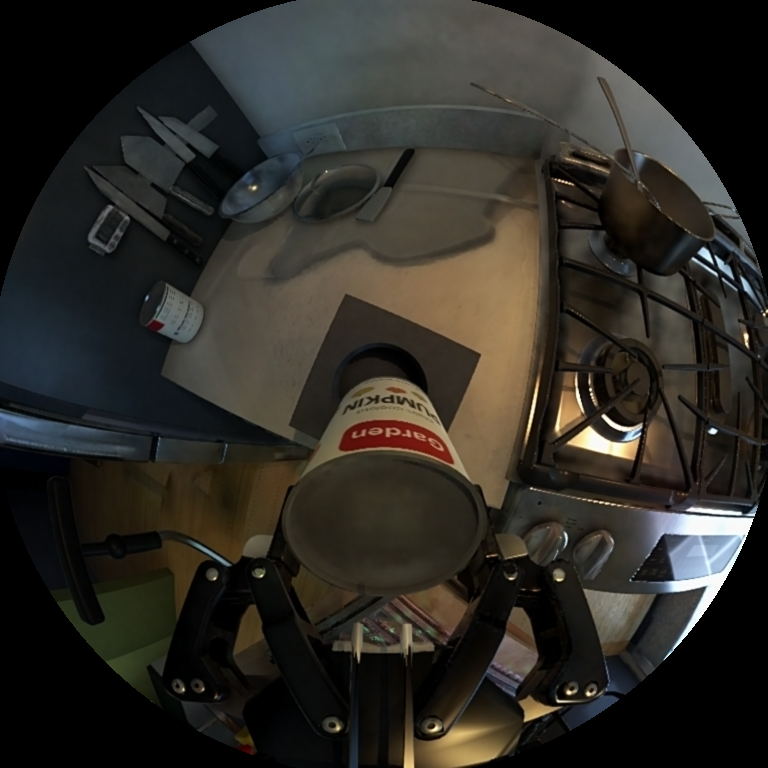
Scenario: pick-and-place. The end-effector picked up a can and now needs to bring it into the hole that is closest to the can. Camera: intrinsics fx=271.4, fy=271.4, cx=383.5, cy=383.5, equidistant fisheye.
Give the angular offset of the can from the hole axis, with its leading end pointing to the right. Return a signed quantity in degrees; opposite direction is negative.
0
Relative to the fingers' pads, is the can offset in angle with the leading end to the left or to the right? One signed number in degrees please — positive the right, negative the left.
0
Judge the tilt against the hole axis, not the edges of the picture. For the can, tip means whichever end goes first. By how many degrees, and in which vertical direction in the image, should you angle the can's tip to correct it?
12° down
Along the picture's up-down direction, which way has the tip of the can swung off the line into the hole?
Upward
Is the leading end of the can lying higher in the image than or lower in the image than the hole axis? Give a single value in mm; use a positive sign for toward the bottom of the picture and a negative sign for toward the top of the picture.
24.3
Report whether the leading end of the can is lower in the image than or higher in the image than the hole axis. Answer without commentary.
Lower
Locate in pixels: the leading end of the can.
[385, 426]
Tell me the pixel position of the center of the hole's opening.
[379, 391]
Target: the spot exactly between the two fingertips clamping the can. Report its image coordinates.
[385, 486]
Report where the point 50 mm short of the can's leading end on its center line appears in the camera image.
[385, 459]
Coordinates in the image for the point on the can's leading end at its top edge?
[385, 375]
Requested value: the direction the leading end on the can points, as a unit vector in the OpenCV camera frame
[0.01, -0.23, 0.97]
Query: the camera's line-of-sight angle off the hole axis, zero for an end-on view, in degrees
3°
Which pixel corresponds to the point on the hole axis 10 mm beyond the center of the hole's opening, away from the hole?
[379, 391]
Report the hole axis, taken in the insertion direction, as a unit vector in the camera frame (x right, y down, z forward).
[0.00, -0.03, 1.00]
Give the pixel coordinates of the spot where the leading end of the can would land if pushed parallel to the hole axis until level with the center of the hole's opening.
[385, 422]
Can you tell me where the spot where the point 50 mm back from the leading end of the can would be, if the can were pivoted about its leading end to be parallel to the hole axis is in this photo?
[385, 442]
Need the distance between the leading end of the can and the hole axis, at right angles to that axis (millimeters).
24.7 mm
